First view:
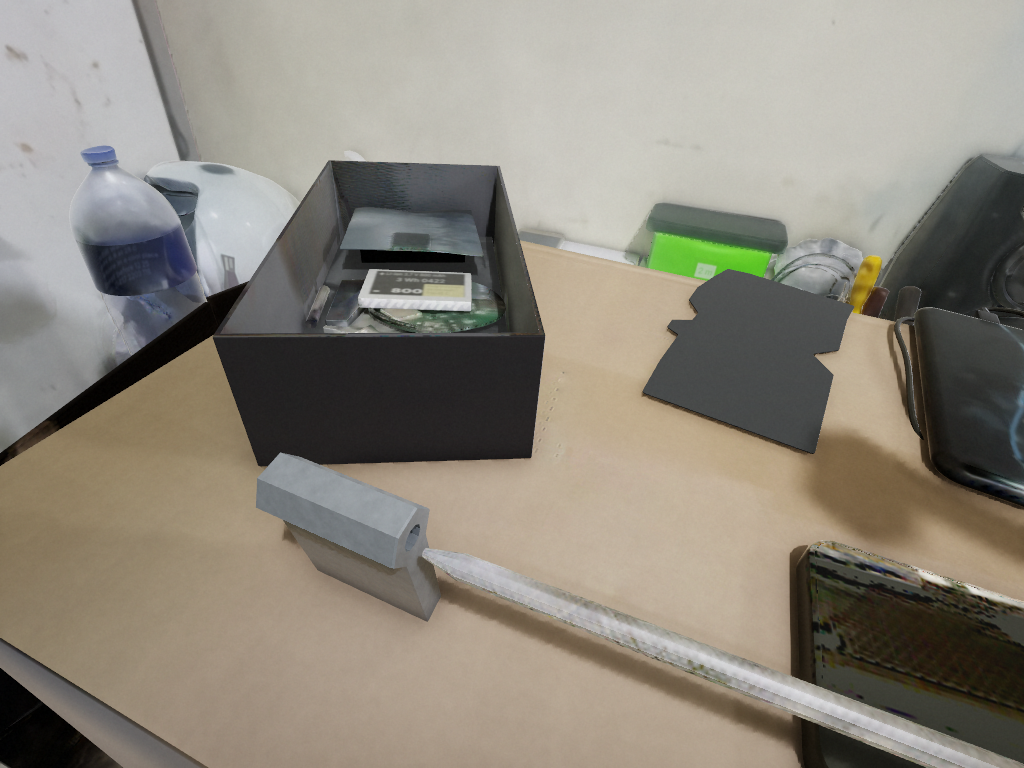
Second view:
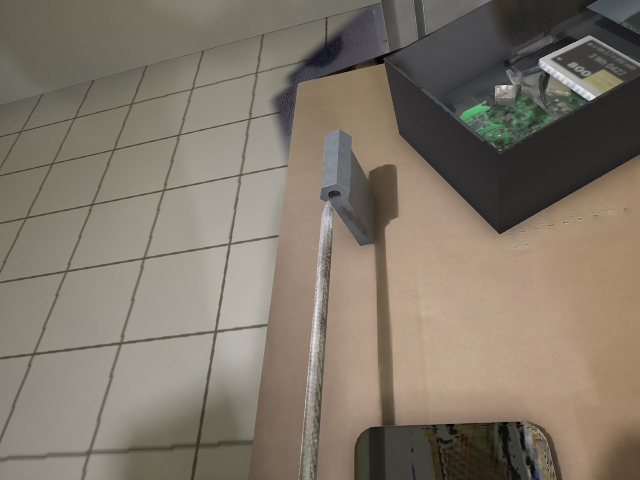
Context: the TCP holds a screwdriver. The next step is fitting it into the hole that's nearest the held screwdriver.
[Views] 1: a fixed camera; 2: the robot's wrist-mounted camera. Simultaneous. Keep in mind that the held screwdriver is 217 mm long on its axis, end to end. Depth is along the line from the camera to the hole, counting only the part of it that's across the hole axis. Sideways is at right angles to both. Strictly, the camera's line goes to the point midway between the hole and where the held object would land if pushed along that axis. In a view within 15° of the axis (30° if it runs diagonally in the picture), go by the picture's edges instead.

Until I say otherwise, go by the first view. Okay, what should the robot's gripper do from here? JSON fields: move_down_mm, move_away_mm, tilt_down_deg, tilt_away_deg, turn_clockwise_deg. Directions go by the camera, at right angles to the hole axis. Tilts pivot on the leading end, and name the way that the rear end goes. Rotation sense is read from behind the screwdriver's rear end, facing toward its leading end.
{"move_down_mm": -1.8, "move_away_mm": 1.7, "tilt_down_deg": 2, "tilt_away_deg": 2, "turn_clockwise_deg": 0}
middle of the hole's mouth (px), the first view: [412, 537]
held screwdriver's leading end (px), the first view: [424, 552]
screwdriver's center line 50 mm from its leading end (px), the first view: [663, 644]
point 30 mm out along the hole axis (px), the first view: [541, 592]
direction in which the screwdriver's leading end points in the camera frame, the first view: [-0.92, -0.24, 0.30]
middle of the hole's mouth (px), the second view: [334, 194]
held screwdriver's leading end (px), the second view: [328, 202]
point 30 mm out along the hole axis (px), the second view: [331, 247]
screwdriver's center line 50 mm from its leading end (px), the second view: [322, 292]
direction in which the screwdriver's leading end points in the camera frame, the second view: [0.06, -0.77, 0.64]
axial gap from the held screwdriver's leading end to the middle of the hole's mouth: 4.4 mm
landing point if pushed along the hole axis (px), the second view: [329, 194]
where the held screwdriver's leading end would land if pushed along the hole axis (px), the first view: [406, 545]

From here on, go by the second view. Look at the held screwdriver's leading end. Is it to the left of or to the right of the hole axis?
left

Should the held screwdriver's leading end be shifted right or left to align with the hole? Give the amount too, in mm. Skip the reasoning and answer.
right, 2.5 mm
